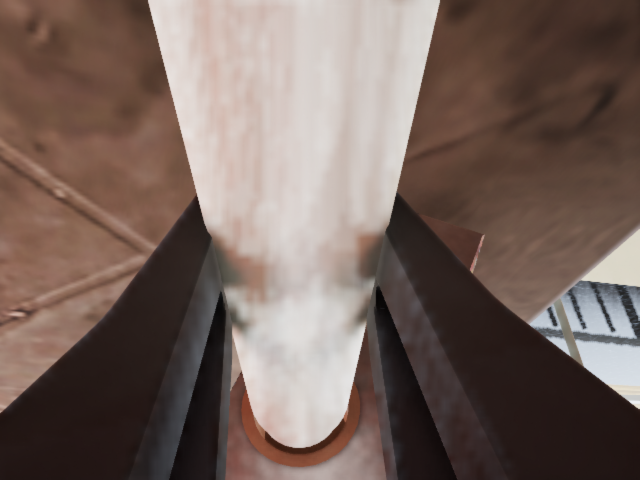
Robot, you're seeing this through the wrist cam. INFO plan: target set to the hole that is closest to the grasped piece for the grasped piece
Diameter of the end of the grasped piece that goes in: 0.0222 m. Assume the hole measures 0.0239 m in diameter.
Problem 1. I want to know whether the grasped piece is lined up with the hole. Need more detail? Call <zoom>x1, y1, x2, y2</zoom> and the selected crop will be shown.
<zoom>120, 150, 450, 480</zoom>
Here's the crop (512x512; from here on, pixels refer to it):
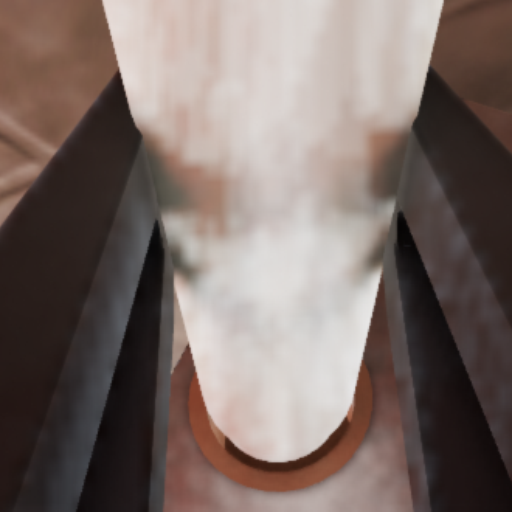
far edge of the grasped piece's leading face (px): [268, 341]
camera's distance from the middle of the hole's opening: 15.7 cm
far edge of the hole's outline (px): [267, 329]
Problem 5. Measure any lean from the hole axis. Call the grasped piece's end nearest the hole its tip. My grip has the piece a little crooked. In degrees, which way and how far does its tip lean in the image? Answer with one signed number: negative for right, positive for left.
3.1°
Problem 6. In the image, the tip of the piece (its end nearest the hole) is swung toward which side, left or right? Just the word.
left
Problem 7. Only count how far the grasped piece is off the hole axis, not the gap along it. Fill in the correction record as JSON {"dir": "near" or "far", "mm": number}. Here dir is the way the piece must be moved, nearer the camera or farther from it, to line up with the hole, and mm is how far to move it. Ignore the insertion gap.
{"dir": "far", "mm": 3.5}
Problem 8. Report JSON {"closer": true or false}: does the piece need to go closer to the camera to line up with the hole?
{"closer": false}
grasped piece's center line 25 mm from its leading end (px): [278, 340]
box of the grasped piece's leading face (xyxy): [216, 340, 340, 464]
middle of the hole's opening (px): [280, 396]
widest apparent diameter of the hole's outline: 149 px
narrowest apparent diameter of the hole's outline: 142 px
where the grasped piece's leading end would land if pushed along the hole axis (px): [282, 418]
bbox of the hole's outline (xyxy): [207, 328, 354, 472]
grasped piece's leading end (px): [278, 400]
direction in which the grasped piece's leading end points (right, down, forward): [-0.03, 0.55, 0.84]
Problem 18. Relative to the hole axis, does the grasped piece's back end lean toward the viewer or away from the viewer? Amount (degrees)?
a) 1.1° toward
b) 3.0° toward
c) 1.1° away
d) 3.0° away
b
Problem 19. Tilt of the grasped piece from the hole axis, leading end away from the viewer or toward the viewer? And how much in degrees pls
away, 3.0°
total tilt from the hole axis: 4.3°
